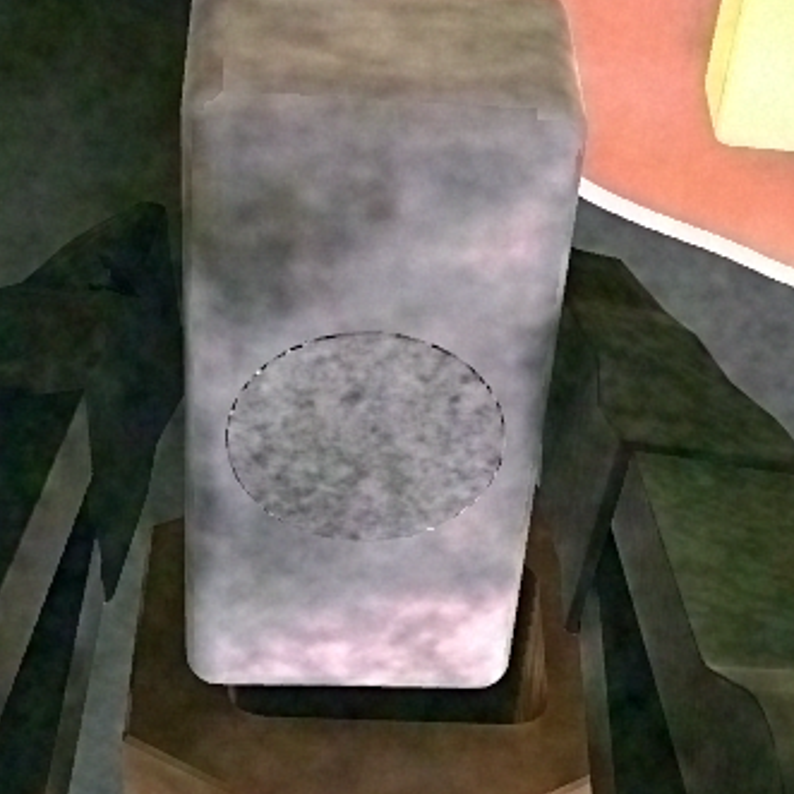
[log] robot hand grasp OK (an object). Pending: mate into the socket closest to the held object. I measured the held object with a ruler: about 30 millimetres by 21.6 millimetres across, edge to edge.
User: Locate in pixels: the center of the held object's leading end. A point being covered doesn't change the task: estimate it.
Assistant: (347, 616)
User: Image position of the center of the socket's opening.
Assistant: (389, 634)
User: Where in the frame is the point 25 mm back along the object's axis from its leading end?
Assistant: (360, 421)
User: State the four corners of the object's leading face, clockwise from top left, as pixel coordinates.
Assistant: (199, 538), (490, 546), (503, 698), (189, 693)
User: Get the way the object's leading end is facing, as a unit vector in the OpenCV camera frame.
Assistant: [-0.12, 0.73, 0.67]
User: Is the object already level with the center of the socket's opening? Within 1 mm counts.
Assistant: No
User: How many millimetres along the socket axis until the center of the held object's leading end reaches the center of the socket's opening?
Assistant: 4.0 mm
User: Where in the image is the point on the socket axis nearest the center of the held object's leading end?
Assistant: (392, 606)
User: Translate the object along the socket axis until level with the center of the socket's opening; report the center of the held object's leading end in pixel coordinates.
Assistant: (345, 644)
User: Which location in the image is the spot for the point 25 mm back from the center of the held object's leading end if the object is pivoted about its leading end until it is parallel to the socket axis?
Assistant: (363, 421)
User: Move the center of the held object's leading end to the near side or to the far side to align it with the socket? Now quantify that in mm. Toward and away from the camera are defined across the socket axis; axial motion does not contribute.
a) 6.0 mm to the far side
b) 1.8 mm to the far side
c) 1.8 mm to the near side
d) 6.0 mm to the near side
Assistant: b
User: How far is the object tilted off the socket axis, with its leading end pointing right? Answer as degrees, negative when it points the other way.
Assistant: 0.5
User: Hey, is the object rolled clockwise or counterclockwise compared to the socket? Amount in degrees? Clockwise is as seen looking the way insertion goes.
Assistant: 1.1 degrees counterclockwise
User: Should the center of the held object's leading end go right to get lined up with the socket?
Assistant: Yes
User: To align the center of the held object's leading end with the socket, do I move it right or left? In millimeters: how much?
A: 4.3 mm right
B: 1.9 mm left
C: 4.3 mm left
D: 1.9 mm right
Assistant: A
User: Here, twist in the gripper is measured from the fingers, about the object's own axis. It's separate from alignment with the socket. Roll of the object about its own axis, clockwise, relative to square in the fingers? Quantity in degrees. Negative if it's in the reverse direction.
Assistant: -1.1
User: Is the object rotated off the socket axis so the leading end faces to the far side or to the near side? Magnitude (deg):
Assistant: 0.1 degrees to the near side
